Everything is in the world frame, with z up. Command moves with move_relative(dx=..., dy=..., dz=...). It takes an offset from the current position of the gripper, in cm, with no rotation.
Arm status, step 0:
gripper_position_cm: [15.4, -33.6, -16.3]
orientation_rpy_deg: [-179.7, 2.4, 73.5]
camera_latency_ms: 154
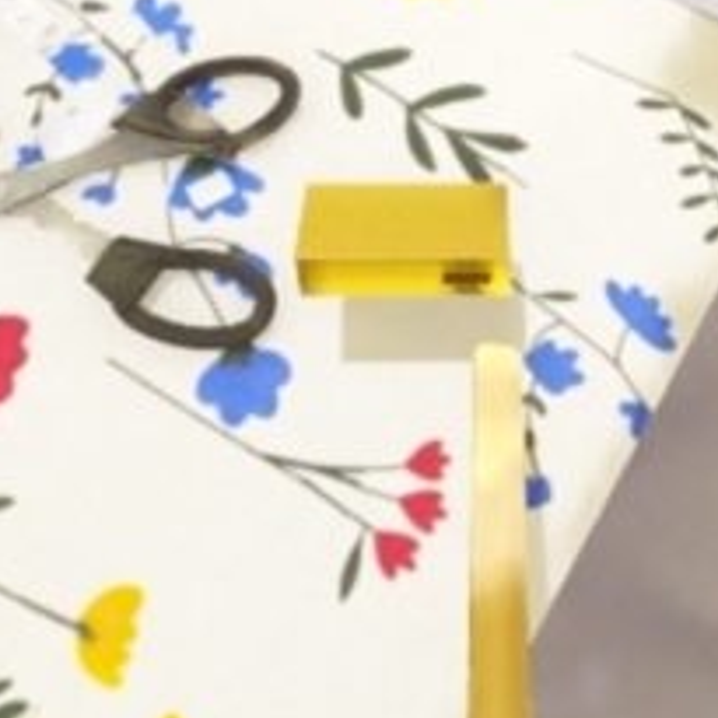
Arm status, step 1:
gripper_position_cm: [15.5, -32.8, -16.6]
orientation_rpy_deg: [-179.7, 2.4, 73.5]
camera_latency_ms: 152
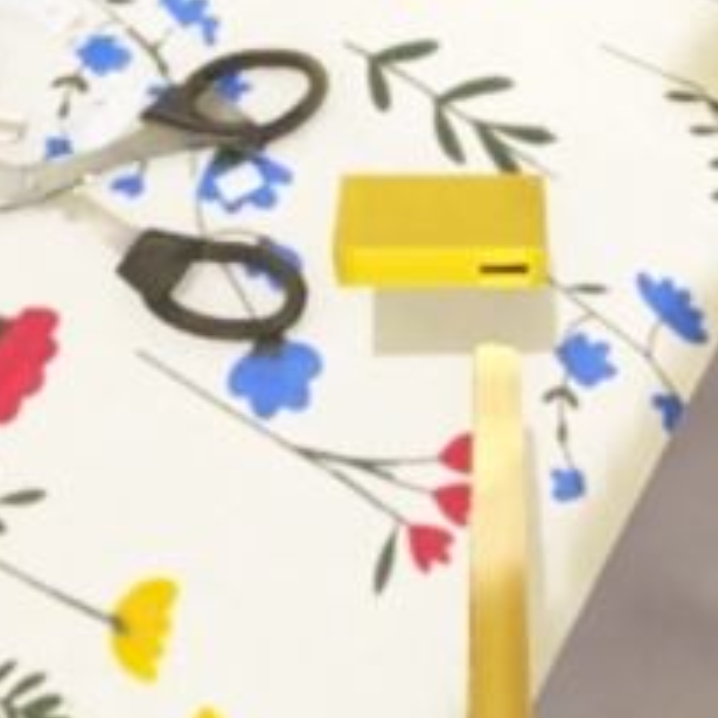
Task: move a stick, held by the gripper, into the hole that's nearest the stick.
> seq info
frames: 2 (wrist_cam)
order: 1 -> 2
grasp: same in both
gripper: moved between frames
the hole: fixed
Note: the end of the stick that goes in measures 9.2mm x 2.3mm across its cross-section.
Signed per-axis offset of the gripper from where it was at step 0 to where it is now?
[0.1, 0.8, -0.3]
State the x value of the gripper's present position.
15.5 cm
